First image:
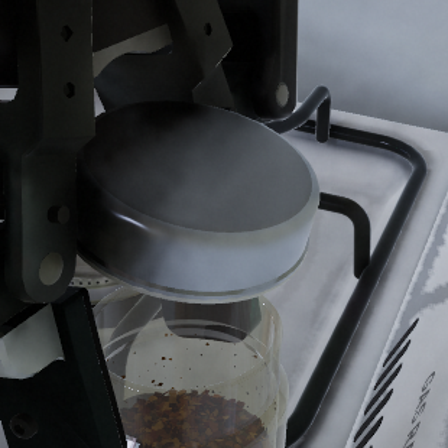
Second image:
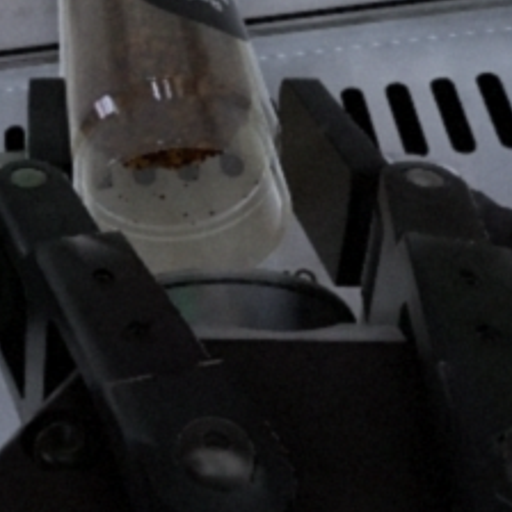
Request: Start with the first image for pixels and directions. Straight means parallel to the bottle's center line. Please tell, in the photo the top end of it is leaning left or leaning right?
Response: right
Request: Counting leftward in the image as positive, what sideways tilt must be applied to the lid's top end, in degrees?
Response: 10°
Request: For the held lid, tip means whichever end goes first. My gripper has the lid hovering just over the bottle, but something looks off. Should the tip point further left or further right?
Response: Further right.
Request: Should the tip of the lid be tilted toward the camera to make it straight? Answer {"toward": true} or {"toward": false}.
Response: {"toward": true}
